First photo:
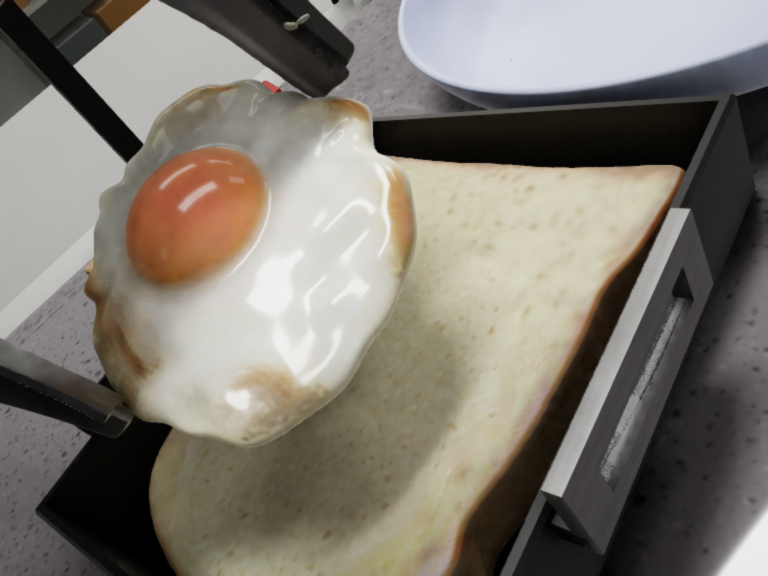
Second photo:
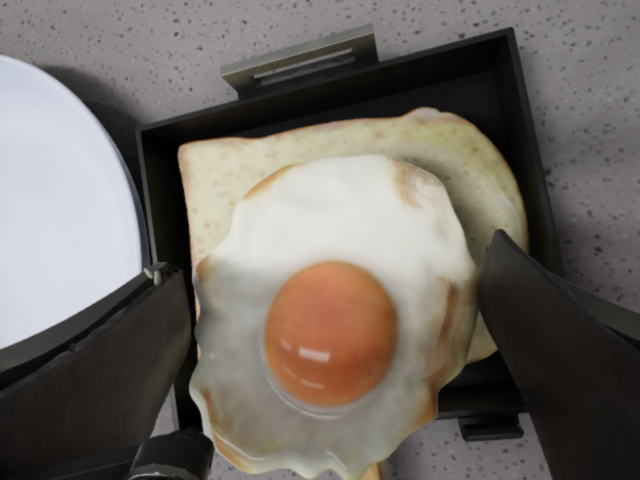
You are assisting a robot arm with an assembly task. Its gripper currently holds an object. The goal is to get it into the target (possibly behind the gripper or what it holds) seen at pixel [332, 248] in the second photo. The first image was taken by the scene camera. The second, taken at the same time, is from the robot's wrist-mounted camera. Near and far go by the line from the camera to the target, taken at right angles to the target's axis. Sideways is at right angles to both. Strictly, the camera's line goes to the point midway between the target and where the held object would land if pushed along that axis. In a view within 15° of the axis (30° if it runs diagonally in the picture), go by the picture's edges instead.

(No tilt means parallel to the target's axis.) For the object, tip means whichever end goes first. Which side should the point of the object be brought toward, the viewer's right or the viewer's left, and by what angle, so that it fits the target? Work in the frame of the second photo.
The viewer's right, 6°

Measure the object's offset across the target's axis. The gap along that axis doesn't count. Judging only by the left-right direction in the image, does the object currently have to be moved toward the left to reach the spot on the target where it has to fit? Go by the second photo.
Yes

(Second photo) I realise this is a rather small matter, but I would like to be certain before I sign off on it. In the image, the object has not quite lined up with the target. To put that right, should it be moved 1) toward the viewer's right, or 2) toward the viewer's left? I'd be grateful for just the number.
2

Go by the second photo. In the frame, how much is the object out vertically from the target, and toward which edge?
18.2 mm, toward the bottom edge

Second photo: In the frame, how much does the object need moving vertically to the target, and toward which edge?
18.2 mm, toward the top edge

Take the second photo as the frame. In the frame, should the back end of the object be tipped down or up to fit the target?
down

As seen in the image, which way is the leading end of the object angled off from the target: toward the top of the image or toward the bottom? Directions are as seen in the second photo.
bottom

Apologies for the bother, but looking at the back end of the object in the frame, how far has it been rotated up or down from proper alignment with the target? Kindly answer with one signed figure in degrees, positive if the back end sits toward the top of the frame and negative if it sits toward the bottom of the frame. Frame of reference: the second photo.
+13°
